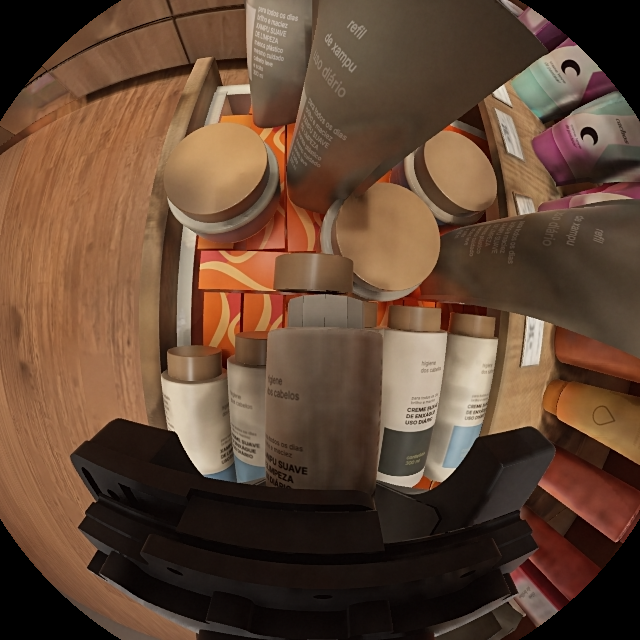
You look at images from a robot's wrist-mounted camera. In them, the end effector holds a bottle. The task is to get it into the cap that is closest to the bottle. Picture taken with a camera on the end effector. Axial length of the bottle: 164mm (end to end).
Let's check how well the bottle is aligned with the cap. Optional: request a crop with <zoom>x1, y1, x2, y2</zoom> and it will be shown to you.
<zoom>150, 220, 480, 550</zoom>
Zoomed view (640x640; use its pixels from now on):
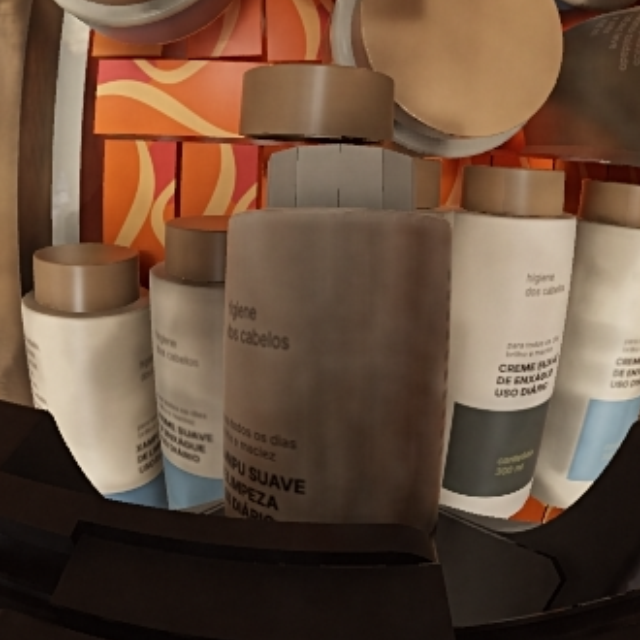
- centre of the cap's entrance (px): x=316, y=140
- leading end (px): x=341, y=163
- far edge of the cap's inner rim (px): x=317, y=143
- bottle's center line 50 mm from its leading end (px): x=336, y=352
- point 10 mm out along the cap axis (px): x=314, y=174
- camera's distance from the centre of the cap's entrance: 14.9 cm
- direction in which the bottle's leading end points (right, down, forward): [0.03, -0.99, 0.16]
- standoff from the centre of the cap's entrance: 6 mm
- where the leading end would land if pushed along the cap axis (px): x=342, y=139
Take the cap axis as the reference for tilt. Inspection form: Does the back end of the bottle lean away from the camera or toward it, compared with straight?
The back end leans 12.7° toward the camera.
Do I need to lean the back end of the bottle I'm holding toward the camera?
No.
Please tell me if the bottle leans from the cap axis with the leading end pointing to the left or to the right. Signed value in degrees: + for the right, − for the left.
-0.9
